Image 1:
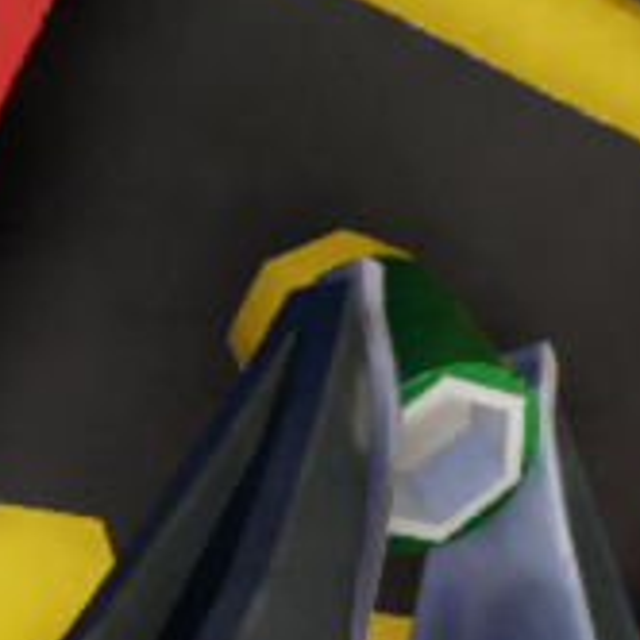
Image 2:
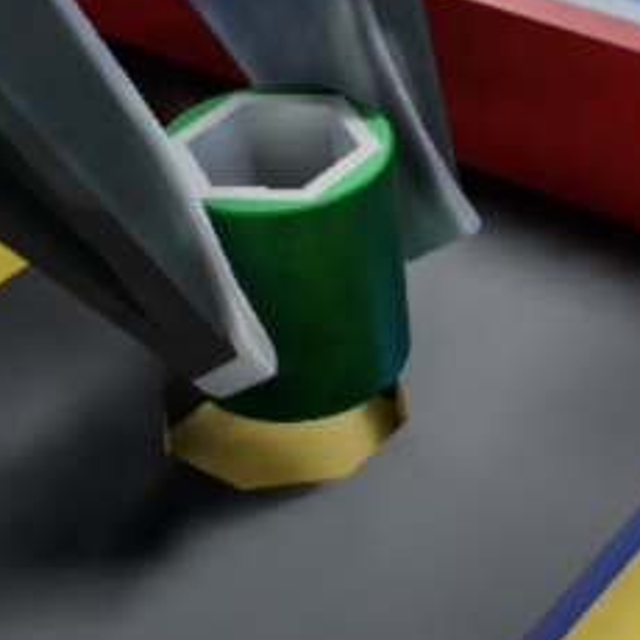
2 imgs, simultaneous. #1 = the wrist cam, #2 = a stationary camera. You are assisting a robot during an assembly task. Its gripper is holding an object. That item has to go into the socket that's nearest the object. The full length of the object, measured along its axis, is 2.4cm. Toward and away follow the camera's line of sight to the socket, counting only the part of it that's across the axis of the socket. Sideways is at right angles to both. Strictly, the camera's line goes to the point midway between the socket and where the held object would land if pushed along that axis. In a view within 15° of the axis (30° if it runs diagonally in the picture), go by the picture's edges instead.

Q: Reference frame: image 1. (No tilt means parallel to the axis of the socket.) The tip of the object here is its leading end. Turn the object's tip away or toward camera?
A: away

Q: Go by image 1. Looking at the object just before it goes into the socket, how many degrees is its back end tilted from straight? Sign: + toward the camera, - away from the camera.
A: -2°

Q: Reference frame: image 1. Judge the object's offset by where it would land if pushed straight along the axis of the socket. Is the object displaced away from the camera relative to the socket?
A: No

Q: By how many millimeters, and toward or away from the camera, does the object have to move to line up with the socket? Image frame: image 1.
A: 1.6 mm away from the camera.

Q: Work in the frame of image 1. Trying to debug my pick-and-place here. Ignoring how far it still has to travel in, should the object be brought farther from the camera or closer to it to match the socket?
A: Farther

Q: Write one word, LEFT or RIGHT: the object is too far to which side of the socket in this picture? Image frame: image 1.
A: RIGHT

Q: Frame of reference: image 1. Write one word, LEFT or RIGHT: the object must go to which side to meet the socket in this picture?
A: LEFT
